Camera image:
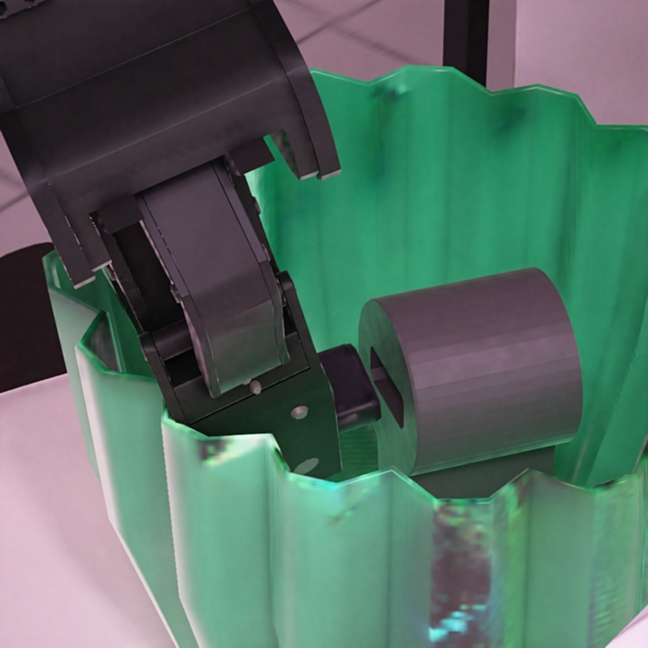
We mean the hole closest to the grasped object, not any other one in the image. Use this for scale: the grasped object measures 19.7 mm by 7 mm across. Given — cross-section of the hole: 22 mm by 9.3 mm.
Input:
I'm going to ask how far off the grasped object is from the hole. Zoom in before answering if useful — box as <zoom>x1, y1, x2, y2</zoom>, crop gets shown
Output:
<zoom>260, 300, 430, 470</zoom>
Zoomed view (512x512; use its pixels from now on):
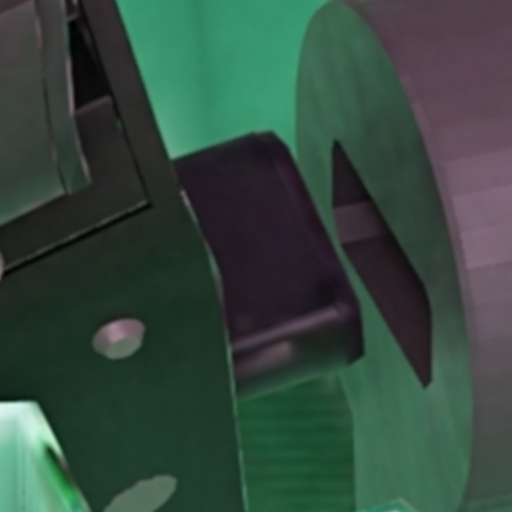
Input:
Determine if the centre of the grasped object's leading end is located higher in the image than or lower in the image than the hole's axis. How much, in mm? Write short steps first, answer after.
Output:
Leading end at (327, 240), hole at (381, 264)
Gap along the axis ≈ 2.5 mm
Pushed straight in, it lands at (360, 233)
Its miss has a component of 34.0 px toward the top of the picture
Scale that way ≈ 13.85 px/mm
Offset = 34.0 / 13.85 = 2.5 mm
=> Higher, 2.5 mm
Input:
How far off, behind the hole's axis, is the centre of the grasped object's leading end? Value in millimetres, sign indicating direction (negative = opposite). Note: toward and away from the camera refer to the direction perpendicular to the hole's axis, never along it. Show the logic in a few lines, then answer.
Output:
Leading end at (327, 240), hole at (381, 264)
Gap along the axis ≈ 2.5 mm
Pushed straight in, it lands at (360, 233)
Its miss has a component of 14.0 px away from the viewer
Scale that way ≈ 3.68 px/mm
Offset = 14.0 / 3.68 = 3.8 mm
=> 3.8
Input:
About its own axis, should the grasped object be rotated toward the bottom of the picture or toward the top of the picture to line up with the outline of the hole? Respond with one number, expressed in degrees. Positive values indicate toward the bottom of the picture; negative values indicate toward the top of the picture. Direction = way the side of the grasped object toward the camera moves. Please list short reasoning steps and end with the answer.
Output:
Across its leading end, its midline runs from (281, 145) to (375, 337)
Matched to the hole, that would run from (284, 167) to (372, 316)
So it's rolled about 13° toward the bottom of the picture
=> -13
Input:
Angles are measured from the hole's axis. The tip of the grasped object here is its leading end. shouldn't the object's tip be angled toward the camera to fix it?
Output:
no
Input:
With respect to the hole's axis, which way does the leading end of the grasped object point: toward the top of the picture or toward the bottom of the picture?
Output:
Up
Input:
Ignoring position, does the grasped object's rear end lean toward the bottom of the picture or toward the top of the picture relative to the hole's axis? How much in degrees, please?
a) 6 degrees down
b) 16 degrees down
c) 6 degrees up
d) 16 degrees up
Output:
a
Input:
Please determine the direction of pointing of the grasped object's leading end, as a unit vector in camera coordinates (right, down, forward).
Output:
[0.94, -0.30, 0.17]
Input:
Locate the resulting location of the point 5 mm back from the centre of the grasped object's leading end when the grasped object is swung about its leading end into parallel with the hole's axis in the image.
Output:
(262, 254)
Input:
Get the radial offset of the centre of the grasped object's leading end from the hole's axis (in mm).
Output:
4.5 mm
